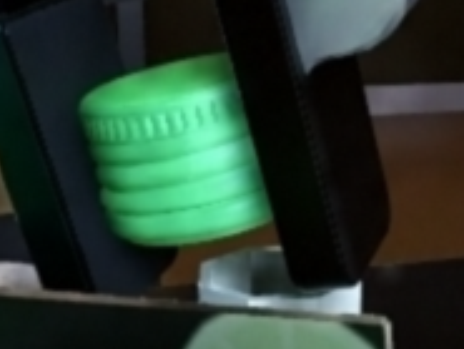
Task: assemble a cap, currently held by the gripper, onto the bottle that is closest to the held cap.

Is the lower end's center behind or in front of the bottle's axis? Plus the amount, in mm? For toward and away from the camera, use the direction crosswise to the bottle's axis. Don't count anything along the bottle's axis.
0 mm

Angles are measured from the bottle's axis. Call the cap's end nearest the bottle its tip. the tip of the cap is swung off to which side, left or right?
right

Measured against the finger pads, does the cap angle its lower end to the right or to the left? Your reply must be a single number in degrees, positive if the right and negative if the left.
0
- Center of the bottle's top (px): [279, 271]
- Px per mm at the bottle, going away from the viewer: 2.7
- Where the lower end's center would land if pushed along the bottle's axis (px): [223, 274]
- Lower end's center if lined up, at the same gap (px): [279, 207]
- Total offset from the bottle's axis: 7 mm
